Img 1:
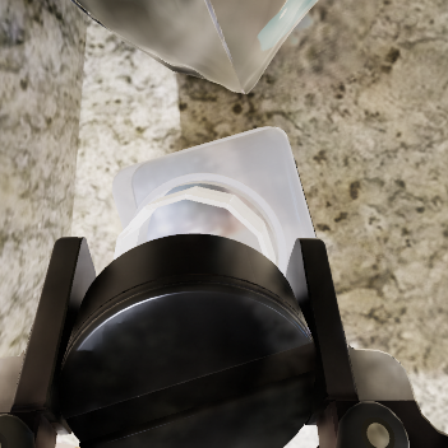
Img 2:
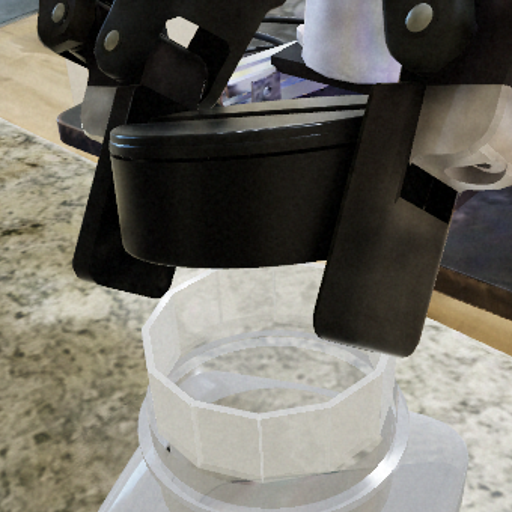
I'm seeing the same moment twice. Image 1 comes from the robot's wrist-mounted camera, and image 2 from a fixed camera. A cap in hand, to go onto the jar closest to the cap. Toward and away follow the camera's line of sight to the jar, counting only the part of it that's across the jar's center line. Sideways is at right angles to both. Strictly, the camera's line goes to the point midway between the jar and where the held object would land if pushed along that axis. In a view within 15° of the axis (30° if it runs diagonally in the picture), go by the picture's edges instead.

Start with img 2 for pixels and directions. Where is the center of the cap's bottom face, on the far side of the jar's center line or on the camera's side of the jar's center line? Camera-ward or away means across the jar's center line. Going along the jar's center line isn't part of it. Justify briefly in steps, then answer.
Img 2: leading end at (270, 230), jar at (266, 329)
Img 1: leading end at (190, 328), jar at (190, 276)
Let g be the gap along the axis, d the offset away from img 2's camera, and s the offset to the right in img 2
s ≈ 1.5 mm
In img 2 it looks 17.6 mm out along the axis: 0.78 g + 0.63 d = 17.6
In img 1 it looks 6.7 mm across the axis (right is positive): 0.94 d - 0.35 s = 6.7
Solving: g = 16.4 mm, d = 7.7 mm
=> Far side
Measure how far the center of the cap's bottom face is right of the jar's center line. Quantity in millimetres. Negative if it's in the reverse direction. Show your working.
Leading end at (270, 230), jar at (266, 329)
Gap along the axis ≈ 16.4 mm
Pushed straight on, it lands at (273, 303)
Its miss has a component of 8.1 px right
Scale that way ≈ 5.35 px/mm
Offset = 8.1 / 5.35 = 1.5 mm
=> 1.5
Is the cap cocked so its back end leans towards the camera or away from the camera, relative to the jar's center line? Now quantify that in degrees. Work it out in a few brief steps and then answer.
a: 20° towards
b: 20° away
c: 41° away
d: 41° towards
If it were straight, the cap would be seen about 58° from end-on
It's seen about 78° from end-on
Its back end leans 78 - 58 = 20° away from the camera, so its leading end points towards the camera
=> b
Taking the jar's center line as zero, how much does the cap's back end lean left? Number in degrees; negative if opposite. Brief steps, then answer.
Leading end at (270, 230)
20 mm back along its center line: (262, 115)
If it were straight, that would be at (266, 126)
The difference has a component of 3.2 px left
At about 6.01 px/mm, that's 3.2 / 6.01 = 0.5 mm
Its back end leans asin(0.5 / 20) = 1° that way, so its leading end points right
=> 1
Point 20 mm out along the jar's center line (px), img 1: (172, 305)
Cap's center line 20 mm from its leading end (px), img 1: (193, 396)
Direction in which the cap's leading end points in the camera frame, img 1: [-0.11, -0.35, 0.93]
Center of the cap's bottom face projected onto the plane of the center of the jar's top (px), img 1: (202, 301)
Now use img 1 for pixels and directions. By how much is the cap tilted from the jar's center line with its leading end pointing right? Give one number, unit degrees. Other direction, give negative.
-19
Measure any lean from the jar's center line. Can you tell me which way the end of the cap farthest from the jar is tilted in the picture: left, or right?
Right
